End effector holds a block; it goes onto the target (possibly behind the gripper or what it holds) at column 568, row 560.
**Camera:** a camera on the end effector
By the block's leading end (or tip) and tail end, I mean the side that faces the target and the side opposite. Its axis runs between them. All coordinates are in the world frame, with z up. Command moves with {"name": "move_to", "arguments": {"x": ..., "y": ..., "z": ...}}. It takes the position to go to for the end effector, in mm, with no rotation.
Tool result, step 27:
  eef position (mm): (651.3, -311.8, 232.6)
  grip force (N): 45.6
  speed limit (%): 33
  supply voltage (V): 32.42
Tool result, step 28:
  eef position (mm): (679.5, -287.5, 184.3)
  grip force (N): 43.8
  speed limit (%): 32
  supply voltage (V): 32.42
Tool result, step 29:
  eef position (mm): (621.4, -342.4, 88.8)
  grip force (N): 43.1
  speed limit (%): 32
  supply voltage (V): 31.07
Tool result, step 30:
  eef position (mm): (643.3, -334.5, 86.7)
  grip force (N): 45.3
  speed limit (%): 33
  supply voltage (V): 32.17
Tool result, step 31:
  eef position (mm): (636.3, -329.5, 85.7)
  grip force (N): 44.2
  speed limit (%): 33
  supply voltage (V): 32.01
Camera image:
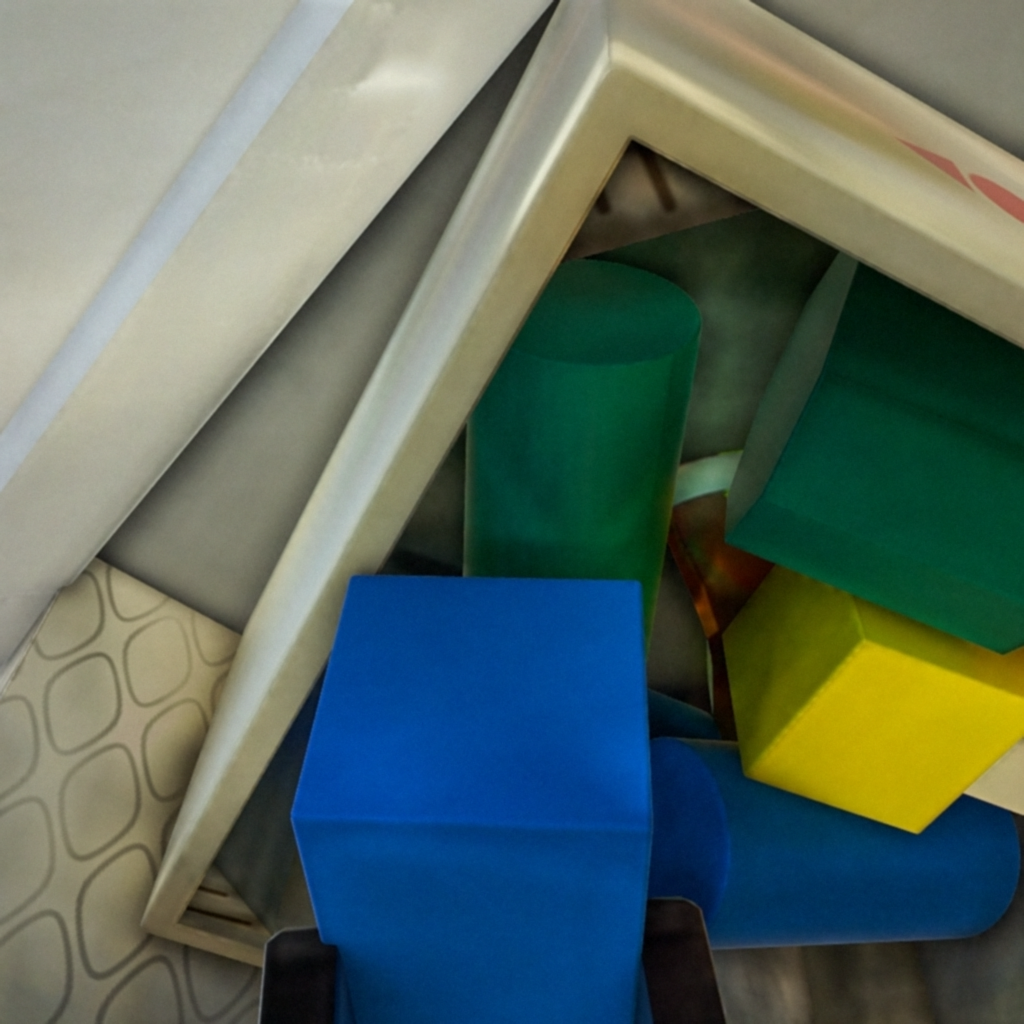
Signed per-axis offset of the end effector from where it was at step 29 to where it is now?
(14.9, 12.9, -3.1)

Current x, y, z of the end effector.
(636.3, -329.5, 85.7)

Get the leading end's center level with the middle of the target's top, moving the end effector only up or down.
{"name": "move_to", "arguments": {"x": 636.3, "y": -329.5, "z": 57.3}}
